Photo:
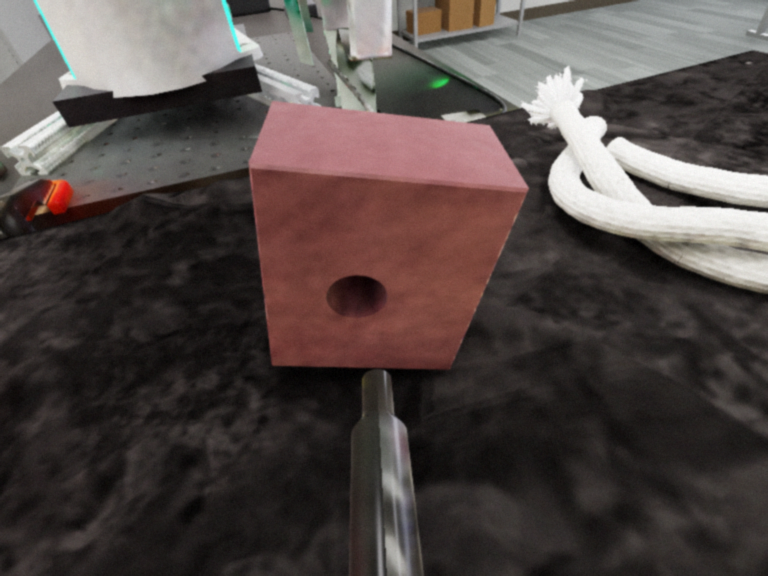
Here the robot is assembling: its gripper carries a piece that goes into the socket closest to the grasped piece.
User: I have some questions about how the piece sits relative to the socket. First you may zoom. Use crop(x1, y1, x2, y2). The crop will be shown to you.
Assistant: crop(180, 146, 610, 576)
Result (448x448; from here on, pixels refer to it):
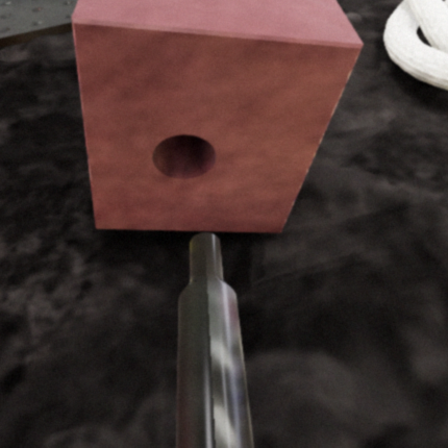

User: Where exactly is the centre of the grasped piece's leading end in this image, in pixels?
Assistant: [204, 243]

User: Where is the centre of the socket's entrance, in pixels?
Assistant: [184, 158]

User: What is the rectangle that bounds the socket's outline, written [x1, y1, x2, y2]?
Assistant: [152, 134, 216, 179]

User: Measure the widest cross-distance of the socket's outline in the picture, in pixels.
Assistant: 64

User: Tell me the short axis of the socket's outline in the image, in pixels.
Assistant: 44

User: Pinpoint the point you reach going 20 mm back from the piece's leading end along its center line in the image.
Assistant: [209, 337]

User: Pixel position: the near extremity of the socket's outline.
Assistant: [183, 134]

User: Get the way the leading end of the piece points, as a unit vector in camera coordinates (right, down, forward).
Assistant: [-0.05, -0.56, 0.83]

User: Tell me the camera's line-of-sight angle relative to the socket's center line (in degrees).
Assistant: 46

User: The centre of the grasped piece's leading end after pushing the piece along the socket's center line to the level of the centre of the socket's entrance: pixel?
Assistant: [199, 152]

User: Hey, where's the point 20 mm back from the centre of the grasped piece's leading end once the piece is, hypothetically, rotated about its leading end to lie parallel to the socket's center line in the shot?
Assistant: [210, 348]

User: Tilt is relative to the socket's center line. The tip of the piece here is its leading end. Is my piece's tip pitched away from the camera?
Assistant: Yes.

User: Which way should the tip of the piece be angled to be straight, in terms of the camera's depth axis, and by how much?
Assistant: Toward the camera, 11°

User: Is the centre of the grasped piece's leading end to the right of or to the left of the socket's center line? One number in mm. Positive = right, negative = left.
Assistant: 3.8

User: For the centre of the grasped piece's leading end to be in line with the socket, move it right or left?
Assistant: Left

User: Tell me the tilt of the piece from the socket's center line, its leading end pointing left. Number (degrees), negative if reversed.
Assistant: -1

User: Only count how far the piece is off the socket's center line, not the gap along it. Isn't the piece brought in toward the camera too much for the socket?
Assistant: Yes

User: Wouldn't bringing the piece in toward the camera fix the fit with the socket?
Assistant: No
